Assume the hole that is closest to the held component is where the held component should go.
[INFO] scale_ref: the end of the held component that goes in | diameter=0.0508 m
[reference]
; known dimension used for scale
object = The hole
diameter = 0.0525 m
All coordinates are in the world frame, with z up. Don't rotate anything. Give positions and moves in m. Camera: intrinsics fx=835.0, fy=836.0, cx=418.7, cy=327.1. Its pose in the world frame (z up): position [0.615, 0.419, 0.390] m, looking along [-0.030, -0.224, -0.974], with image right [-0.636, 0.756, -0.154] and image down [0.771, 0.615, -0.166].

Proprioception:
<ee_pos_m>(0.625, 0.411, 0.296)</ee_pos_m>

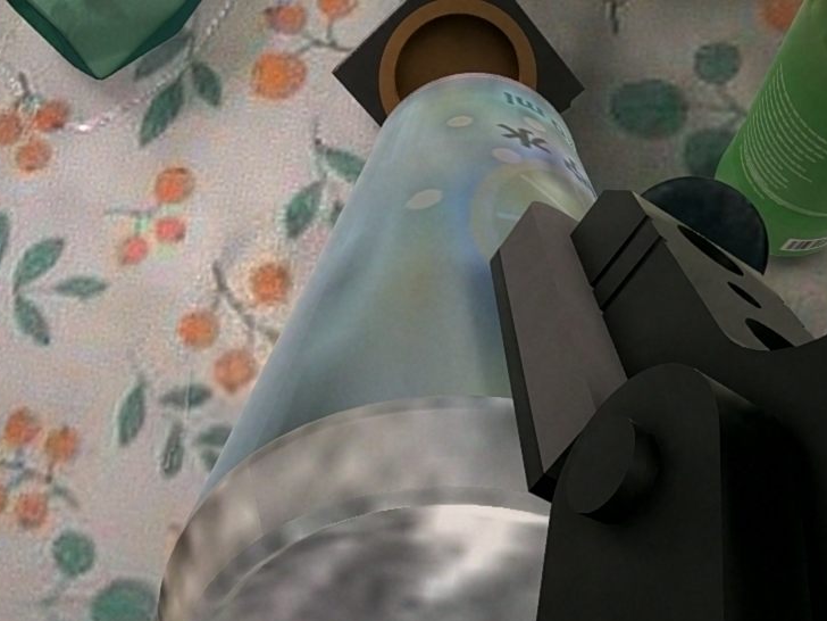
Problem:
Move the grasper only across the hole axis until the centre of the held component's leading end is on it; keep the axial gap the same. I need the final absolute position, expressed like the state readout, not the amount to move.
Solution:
(0.626, 0.411, 0.296)

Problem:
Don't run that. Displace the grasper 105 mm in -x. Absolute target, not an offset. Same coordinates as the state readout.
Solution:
(0.520, 0.411, 0.296)
